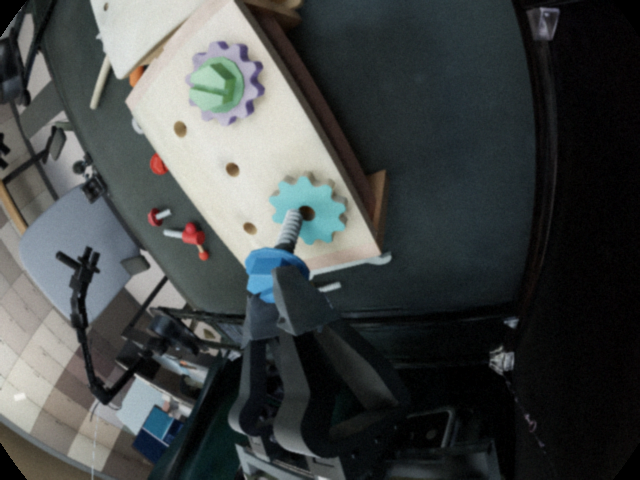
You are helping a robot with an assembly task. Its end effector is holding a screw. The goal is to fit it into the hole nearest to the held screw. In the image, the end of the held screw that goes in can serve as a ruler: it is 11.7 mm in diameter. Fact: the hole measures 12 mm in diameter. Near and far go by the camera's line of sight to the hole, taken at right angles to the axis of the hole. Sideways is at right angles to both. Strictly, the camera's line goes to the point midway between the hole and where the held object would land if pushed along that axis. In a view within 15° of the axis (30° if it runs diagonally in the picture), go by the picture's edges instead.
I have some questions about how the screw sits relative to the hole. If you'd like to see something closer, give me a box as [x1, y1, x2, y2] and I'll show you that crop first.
[240, 180, 340, 280]
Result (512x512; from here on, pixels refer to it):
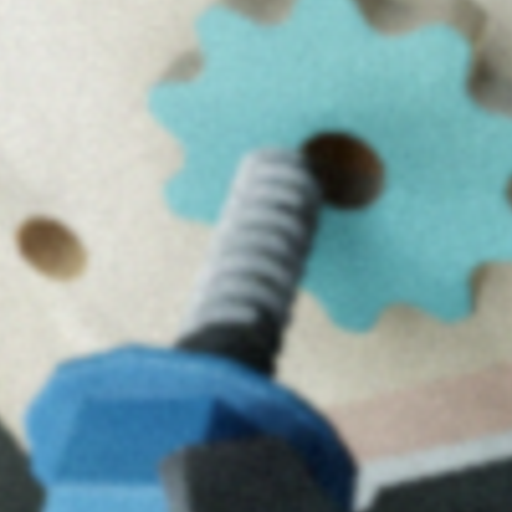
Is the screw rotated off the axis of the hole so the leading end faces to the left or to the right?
left
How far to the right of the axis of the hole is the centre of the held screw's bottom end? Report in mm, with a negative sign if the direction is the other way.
-6.3
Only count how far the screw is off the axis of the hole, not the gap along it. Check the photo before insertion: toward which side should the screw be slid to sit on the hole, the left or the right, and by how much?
The right, 6.3 mm
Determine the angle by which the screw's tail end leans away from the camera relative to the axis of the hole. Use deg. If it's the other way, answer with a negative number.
1
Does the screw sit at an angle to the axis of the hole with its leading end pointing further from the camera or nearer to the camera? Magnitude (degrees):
1° nearer
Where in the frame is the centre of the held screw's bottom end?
(279, 177)
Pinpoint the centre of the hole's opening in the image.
(340, 172)
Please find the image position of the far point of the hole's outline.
(321, 203)
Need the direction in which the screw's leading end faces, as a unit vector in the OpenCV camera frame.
[0.14, -0.70, 0.70]
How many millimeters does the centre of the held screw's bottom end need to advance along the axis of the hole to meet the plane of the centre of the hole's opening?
4.3 mm
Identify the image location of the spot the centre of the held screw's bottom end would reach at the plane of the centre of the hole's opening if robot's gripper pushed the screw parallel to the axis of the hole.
(290, 159)
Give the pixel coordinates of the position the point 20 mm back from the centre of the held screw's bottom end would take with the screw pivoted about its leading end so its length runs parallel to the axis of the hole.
(221, 275)
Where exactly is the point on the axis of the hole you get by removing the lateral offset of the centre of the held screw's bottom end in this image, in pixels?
(329, 191)
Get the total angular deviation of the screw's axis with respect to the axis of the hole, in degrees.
8
